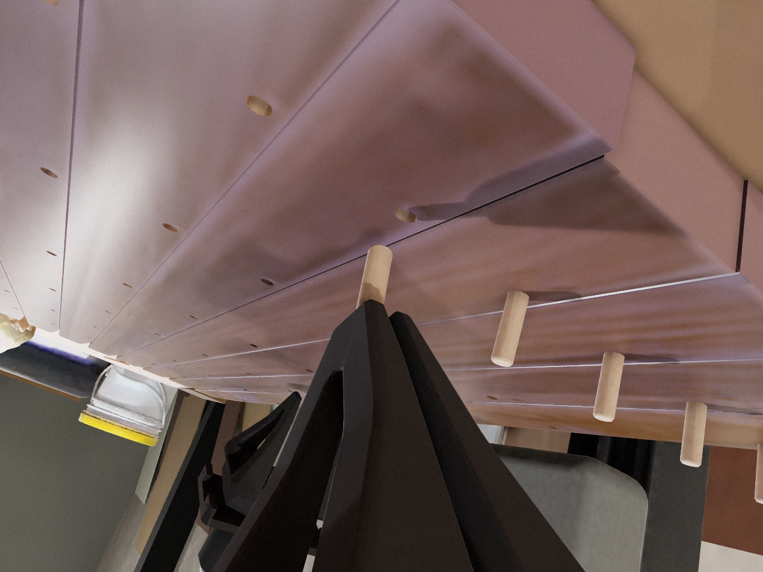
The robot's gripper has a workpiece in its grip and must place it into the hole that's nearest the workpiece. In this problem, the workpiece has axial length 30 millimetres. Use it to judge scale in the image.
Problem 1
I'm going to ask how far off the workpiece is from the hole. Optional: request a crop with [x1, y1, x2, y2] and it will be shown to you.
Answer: [320, 170, 480, 330]
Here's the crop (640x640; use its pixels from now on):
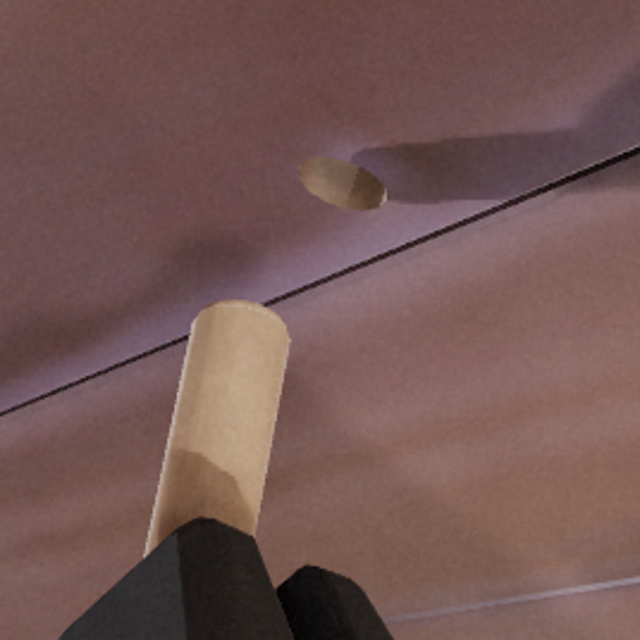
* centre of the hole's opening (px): (342, 184)
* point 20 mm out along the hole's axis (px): (231, 489)
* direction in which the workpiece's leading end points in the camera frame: [0.17, -0.89, 0.43]
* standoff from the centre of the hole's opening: 9.2 mm
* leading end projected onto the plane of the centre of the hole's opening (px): (293, 187)
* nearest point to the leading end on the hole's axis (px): (293, 319)
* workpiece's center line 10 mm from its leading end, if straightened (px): (186, 473)
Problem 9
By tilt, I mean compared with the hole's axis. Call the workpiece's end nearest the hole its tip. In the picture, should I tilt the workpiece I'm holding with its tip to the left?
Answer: No
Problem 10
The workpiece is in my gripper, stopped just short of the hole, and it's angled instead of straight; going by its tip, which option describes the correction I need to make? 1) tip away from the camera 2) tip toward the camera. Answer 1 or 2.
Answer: 2
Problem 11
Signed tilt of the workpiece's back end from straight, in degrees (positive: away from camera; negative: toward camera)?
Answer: -5°
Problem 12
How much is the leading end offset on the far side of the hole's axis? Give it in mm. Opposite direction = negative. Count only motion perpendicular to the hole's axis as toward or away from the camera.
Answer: +2.5
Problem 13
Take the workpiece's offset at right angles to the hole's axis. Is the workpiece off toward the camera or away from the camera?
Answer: away from the camera
